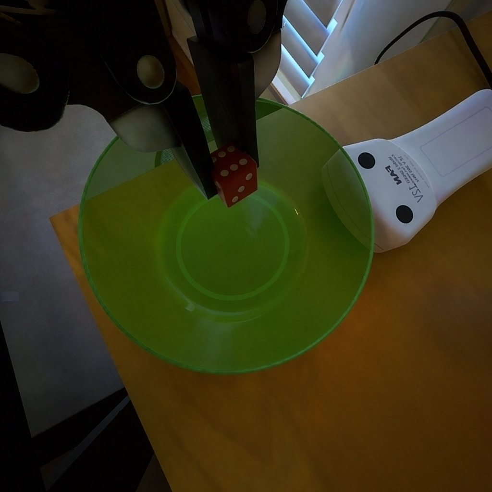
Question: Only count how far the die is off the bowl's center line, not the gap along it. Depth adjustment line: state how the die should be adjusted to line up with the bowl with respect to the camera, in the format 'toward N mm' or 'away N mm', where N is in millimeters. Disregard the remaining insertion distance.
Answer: toward 10 mm
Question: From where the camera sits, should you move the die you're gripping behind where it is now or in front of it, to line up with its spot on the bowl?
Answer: In front
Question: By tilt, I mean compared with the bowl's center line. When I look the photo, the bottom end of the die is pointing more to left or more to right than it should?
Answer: right
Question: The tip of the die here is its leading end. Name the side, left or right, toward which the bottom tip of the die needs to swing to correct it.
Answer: left
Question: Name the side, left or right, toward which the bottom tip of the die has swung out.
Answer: right
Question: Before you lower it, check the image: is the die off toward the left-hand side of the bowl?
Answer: No
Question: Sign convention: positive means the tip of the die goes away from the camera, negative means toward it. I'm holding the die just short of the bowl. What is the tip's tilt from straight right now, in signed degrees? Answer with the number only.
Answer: -11
